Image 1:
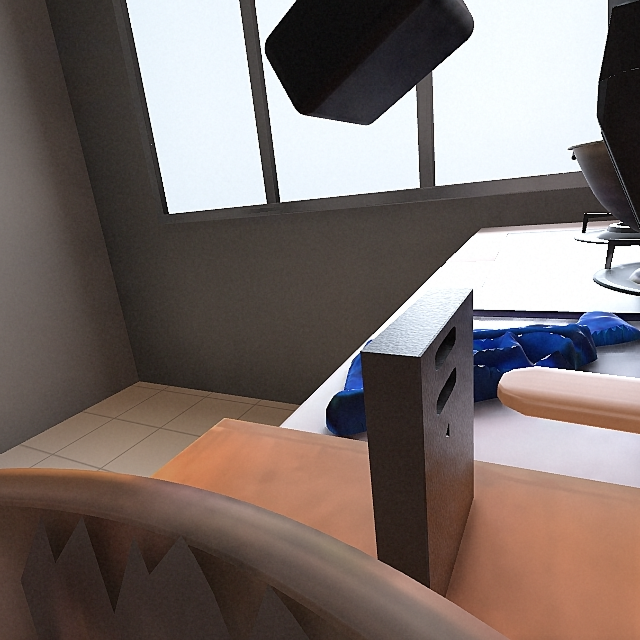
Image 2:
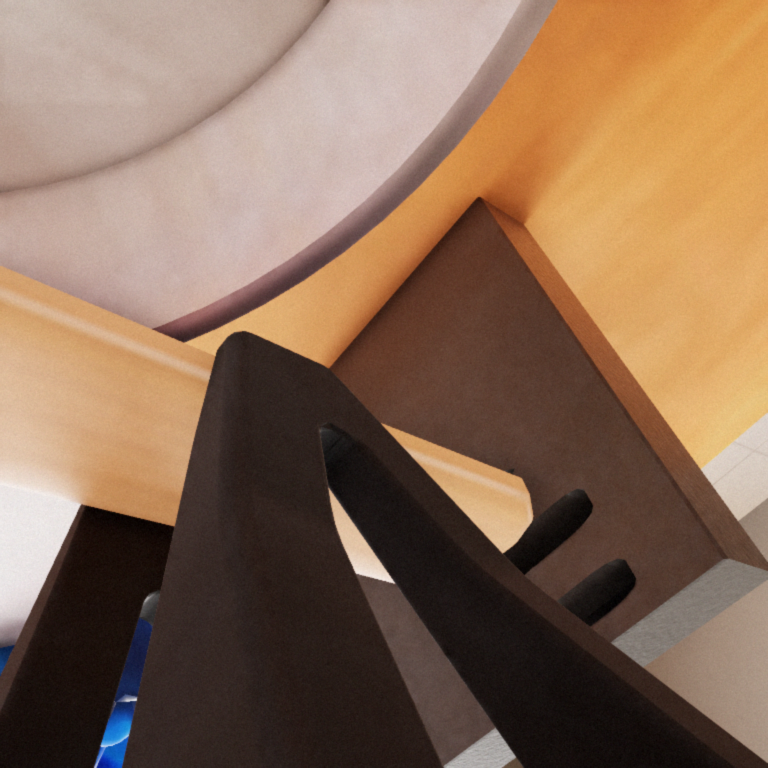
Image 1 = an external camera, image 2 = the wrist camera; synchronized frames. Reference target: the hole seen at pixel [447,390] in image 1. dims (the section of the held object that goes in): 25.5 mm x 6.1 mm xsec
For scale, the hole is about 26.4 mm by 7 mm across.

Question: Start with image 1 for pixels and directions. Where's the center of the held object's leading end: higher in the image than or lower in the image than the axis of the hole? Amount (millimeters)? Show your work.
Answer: Leading end at (500, 385), hole at (447, 390)
Gap along the axis ≈ 15.7 mm
Pushed straight in, it lands at (445, 378)
Its miss has a component of 11.3 px toward the top of the picture
Scale that way ≈ 3.26 px/mm
Offset = 11.3 / 3.26 = 3.5 mm
Answer: 3.5 mm higher

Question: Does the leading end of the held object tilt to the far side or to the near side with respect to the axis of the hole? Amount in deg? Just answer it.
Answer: 4 deg to the far side

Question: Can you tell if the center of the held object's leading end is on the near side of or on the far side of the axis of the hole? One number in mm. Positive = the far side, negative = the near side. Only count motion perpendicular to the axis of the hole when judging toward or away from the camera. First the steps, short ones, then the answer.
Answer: Image 1: leading end at (500, 385), hole at (447, 390)
Image 2: leading end at (495, 544), hole at (534, 543)
Let g be the gap along the axis, d the offset away from image 1's camera, and s the offset downward in image 1
s ≈ -3.5 mm
In image 1 it looks 14.5 mm out along the axis: 0.98 g + 0.21 d = 14.5
In image 2 it looks 5.8 mm out along the axis: 0.63 g + 0.73 d + 0.28 s = 5.8
Solving: g = 15.7 mm, d = -4.3 mm
Answer: -4.3

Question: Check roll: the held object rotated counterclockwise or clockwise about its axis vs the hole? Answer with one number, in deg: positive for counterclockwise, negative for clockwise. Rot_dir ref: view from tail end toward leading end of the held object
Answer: -2
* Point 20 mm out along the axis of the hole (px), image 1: (517, 399)
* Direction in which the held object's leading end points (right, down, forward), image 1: [-0.84, -0.04, 0.55]
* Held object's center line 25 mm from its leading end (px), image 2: (388, 514)
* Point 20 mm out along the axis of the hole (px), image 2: (457, 522)
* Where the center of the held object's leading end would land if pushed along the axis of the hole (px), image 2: (555, 559)

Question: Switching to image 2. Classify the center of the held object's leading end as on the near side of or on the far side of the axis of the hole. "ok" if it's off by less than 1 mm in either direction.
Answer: Near side
